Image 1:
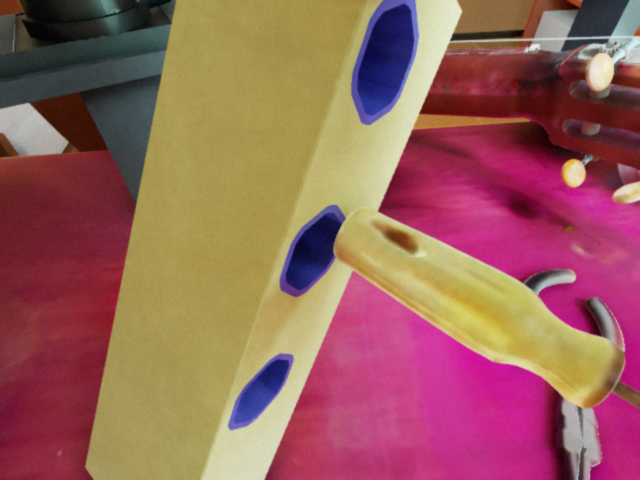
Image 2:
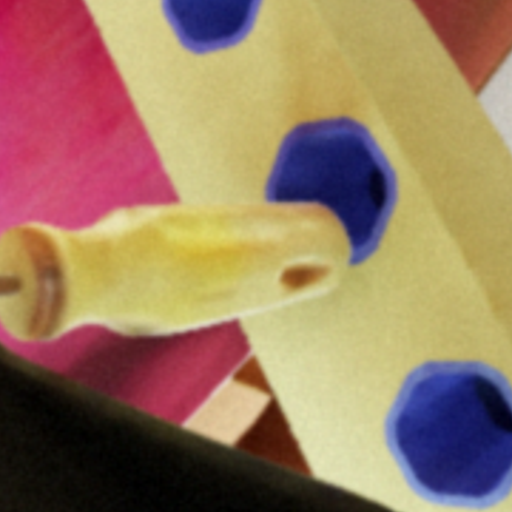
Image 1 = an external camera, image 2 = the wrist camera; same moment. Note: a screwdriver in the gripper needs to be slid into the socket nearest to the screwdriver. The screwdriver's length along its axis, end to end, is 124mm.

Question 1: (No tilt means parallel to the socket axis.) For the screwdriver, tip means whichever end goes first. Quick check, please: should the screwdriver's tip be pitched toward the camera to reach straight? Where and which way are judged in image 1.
No

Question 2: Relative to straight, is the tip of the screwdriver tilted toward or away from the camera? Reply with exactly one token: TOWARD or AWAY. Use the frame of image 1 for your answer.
TOWARD

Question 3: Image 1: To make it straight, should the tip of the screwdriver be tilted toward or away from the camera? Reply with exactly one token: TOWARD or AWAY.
AWAY

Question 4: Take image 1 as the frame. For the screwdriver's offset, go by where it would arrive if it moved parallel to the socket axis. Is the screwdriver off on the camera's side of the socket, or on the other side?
the other side

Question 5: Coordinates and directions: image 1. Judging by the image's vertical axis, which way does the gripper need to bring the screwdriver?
Down

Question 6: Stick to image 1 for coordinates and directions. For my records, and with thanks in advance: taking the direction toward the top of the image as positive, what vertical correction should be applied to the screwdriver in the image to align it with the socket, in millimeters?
-9.9 mm
